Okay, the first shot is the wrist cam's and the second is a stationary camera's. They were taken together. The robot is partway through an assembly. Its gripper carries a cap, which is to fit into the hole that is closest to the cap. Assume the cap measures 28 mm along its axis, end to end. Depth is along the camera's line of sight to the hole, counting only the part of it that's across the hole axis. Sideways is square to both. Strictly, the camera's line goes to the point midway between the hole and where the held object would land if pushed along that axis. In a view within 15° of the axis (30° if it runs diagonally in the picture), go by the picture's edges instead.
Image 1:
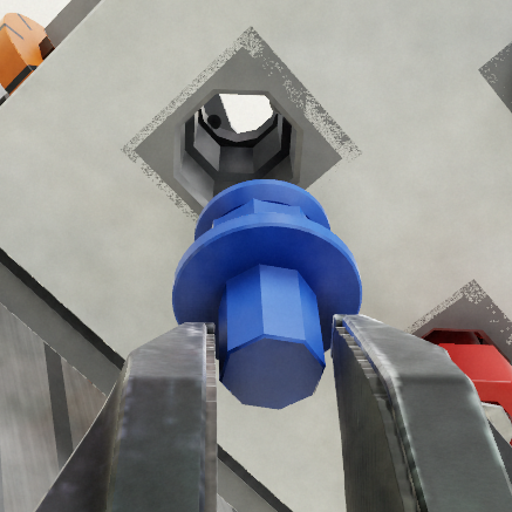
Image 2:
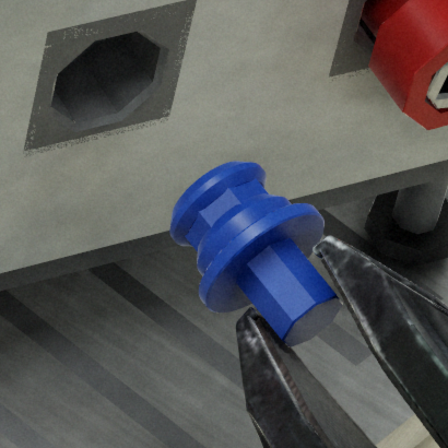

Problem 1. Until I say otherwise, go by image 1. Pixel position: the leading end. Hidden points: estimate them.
[261, 228]
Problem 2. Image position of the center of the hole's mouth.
[238, 153]
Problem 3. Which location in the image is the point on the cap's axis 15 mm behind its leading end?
[266, 300]
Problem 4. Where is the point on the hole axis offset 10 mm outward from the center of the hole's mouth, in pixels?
[238, 173]
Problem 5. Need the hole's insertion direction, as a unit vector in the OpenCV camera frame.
[0.04, -0.46, 0.89]
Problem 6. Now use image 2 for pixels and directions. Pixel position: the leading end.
[208, 192]
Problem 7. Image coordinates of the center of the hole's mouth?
[108, 79]
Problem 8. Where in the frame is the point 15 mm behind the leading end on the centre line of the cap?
[264, 261]
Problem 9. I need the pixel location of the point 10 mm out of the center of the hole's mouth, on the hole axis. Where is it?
[135, 121]
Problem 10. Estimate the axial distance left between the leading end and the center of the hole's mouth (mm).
28.9
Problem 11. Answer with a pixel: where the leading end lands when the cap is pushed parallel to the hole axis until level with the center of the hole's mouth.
[127, 69]
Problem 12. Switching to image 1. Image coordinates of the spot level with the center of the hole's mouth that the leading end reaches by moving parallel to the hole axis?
[258, 163]
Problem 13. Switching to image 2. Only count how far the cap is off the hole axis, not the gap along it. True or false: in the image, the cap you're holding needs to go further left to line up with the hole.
True
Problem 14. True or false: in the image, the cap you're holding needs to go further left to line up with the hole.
True
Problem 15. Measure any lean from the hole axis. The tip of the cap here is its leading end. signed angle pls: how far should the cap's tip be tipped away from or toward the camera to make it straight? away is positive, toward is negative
+12°
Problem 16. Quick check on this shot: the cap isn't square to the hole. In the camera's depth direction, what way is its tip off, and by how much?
Toward the camera, 12°
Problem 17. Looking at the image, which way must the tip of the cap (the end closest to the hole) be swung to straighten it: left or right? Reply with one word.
right
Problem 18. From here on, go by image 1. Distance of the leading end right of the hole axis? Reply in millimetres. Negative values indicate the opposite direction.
3.2
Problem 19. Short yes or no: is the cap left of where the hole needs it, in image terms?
No
